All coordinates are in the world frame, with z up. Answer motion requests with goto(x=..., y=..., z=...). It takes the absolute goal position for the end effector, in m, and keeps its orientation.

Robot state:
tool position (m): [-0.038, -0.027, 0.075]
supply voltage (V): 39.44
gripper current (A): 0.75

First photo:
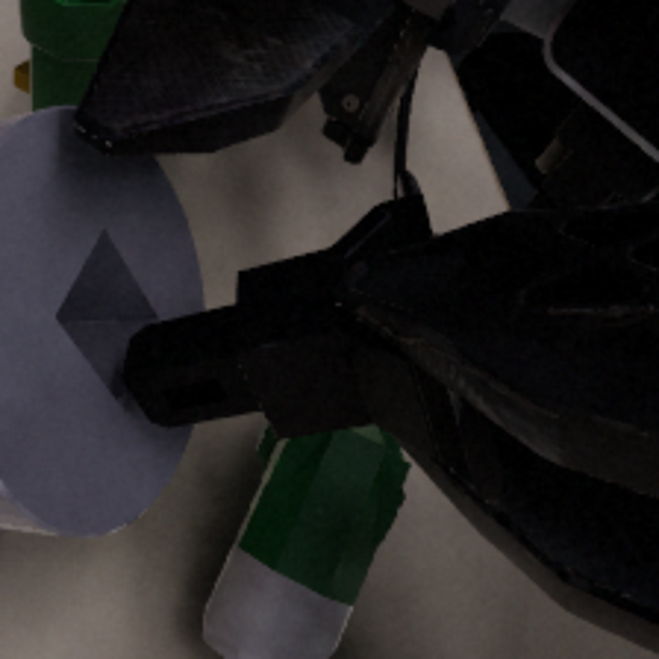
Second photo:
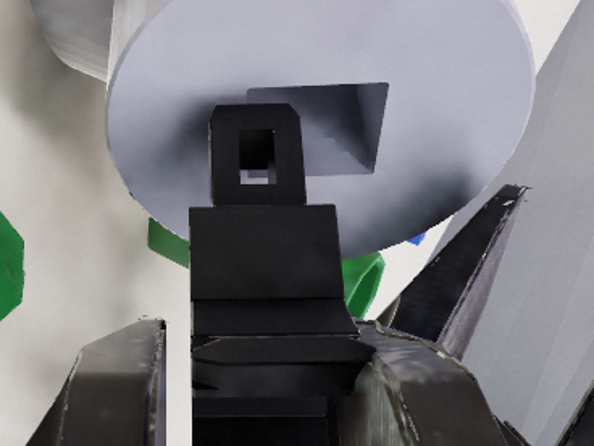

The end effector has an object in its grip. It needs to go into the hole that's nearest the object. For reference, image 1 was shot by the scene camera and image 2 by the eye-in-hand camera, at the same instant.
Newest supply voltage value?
39.44 V
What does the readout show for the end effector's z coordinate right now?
0.075 m
